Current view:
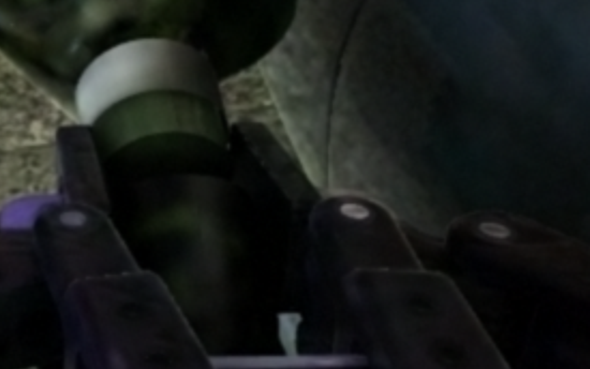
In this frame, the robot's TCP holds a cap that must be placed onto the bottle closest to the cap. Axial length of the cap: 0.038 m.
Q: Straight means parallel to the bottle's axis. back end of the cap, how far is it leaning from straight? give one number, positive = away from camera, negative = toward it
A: +12°
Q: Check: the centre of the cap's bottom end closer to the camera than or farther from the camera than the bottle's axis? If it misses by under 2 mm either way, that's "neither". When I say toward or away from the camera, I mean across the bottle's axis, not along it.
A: neither
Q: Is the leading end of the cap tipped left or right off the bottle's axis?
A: right
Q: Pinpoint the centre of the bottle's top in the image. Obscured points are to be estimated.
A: [165, 181]
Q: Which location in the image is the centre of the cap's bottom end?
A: [171, 215]
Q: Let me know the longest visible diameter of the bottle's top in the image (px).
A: 140 px
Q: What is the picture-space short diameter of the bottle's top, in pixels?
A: 93 px
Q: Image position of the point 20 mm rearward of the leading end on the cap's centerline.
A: [186, 318]
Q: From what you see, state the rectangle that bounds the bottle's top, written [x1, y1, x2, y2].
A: [96, 131, 234, 226]
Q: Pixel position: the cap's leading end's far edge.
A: [180, 249]
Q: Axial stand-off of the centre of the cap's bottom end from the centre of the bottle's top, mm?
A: 9.1 mm
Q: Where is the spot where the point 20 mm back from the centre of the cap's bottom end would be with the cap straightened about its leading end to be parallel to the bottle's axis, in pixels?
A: [191, 305]
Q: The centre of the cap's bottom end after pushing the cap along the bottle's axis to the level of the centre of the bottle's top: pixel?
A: [163, 180]
